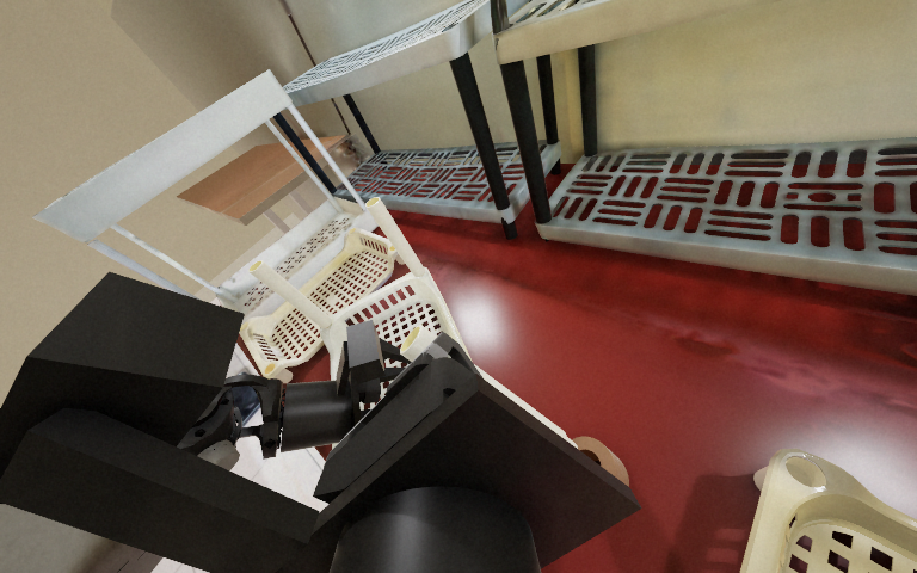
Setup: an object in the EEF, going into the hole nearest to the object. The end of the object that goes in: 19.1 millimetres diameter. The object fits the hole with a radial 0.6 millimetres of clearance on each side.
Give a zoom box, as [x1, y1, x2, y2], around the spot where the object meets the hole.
[520, 410, 640, 530]
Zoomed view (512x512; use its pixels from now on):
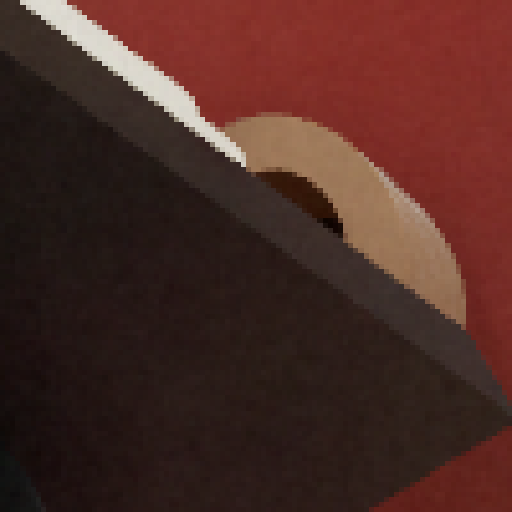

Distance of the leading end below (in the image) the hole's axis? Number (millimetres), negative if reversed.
-1.8

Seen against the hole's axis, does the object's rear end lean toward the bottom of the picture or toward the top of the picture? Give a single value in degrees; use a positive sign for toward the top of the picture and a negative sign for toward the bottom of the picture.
12

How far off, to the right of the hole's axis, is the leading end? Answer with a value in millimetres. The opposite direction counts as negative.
-1.9

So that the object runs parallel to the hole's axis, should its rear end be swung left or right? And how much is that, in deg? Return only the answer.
Right, 13°

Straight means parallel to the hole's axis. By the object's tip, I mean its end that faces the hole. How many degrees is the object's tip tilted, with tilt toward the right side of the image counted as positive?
13°
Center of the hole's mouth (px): [283, 233]
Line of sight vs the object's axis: 42°
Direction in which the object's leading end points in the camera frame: [0.74, 0.61, 0.27]
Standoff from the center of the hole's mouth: 29.2 mm
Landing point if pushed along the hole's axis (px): [269, 224]
